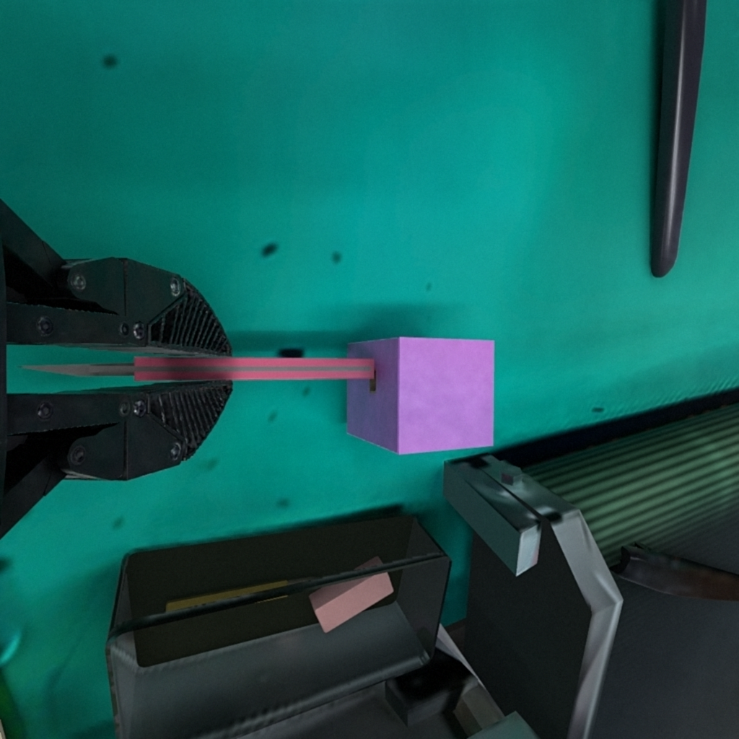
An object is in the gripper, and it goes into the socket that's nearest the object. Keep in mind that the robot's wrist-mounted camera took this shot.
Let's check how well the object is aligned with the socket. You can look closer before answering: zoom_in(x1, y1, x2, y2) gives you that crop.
zoom_in(310, 300, 410, 400)
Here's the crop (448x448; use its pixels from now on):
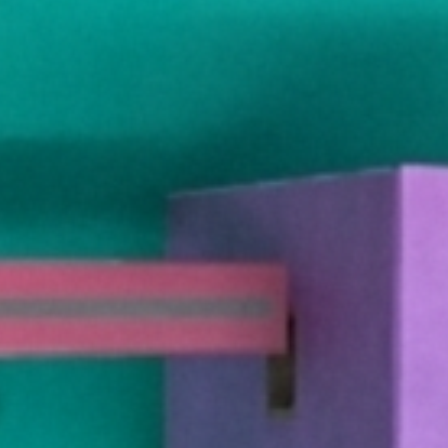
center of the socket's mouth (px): [281, 361]
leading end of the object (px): [280, 307]
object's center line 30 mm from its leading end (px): [28, 307]
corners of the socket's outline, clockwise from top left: [268, 312], [295, 312], [294, 412], [268, 409]
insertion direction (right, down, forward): [0.91, 0.00, 0.41]
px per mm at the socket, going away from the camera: 3.6
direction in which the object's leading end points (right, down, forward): [0.93, 0.00, 0.36]
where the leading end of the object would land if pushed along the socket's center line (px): [290, 307]
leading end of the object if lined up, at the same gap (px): [271, 361]
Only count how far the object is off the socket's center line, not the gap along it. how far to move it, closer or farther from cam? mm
farther, 2.4 mm
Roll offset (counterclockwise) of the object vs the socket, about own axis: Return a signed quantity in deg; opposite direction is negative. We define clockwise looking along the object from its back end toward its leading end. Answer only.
-1
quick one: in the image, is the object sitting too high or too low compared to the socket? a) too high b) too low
a
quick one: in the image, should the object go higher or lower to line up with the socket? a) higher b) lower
b
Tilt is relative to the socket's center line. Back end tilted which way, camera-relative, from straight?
Away from the camera.
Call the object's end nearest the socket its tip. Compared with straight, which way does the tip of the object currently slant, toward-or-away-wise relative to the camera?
Toward the camera
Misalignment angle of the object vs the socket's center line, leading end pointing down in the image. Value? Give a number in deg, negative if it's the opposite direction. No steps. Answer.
0
